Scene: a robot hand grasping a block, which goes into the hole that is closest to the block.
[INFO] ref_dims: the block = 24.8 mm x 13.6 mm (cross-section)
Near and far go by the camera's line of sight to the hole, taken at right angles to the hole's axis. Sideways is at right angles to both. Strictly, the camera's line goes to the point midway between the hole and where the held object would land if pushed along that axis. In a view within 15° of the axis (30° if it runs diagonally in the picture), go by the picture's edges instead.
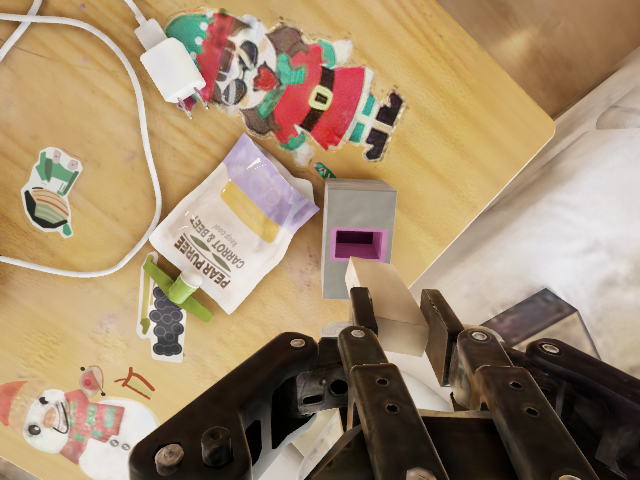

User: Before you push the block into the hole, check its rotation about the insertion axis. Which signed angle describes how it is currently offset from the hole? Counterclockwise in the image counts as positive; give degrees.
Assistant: -9.6°

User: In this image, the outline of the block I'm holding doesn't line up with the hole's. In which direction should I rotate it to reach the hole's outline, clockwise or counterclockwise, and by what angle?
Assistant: Counterclockwise, 9.6°.

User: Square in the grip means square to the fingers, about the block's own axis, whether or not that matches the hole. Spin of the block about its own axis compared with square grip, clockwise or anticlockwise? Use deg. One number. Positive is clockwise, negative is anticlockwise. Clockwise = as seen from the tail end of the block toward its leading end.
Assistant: 11.0

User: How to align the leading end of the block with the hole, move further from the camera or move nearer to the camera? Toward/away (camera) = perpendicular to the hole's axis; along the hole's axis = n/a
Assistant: Nearer

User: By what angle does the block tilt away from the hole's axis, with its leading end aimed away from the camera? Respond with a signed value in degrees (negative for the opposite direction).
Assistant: 0.2

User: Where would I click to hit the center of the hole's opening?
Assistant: (358, 245)

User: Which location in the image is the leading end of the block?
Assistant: (369, 271)

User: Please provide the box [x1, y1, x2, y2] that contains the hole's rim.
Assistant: [334, 230, 382, 259]

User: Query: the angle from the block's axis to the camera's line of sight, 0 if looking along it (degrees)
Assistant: 21.3

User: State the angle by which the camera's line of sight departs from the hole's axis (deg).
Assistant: 17.5

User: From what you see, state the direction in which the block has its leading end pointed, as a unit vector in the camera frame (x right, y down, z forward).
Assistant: [-0.02, -0.26, 0.96]

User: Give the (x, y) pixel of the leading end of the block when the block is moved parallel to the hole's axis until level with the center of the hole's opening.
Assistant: (362, 254)

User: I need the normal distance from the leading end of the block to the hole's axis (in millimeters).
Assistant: 7
